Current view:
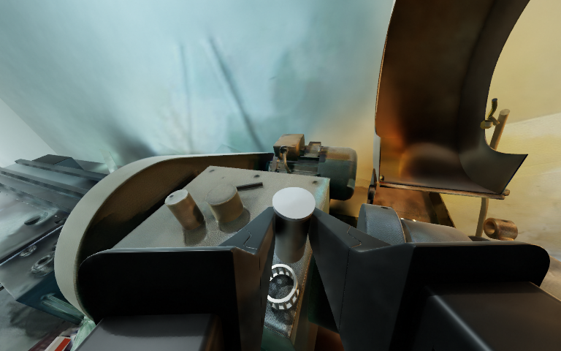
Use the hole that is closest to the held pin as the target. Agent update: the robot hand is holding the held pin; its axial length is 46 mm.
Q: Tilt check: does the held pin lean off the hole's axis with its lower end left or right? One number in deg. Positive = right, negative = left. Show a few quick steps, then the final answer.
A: Lower end at [289, 248]
30 mm back along its center line: [292, 220]
If it were straight, that would be at [283, 219]
The difference has a component of 8.1 px right
At about 1.77 px/mm, that's 8.1 / 1.77 = 4.6 mm
Its top leans asin(4.6 / 30) = 9° that way, so its lower end points left
Answer: -9
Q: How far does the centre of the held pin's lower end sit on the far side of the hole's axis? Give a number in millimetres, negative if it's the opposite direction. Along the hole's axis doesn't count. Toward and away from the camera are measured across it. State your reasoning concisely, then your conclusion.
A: Lower end at [289, 248], hole at [278, 281]
Gap along the axis ≈ 17.8 mm
Pushed straight in, it lands at [292, 262]
Its miss has a component of 13.9 px farther from the camera
Scale that way ≈ 1.46 px/mm
Offset = 13.9 / 1.46 = 9.5 mm
Answer: 9.5
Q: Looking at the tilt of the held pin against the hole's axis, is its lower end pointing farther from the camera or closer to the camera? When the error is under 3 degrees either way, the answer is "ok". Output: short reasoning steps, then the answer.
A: Lower end at [289, 248]
30 mm back along its center line: [292, 220]
If it were straight, that would be at [283, 219]
The difference has a component of 3.1 px closer to the camera
At about 1.41 px/mm, that's 3.1 / 1.41 = 2.2 mm
Its top leans asin(2.2 / 30) = 4° that way, so its lower end points farther from the camera
Answer: farther
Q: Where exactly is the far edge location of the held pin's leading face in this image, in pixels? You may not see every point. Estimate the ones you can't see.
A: [285, 235]
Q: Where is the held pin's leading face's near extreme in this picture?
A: [294, 263]
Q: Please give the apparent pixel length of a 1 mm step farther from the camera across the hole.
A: 1.6
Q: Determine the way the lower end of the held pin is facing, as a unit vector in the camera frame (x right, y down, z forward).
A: [-0.02, 0.79, 0.61]
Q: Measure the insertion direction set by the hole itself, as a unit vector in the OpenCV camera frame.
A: [0.15, 0.80, 0.58]
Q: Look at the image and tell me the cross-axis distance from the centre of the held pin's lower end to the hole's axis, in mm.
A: 15.8
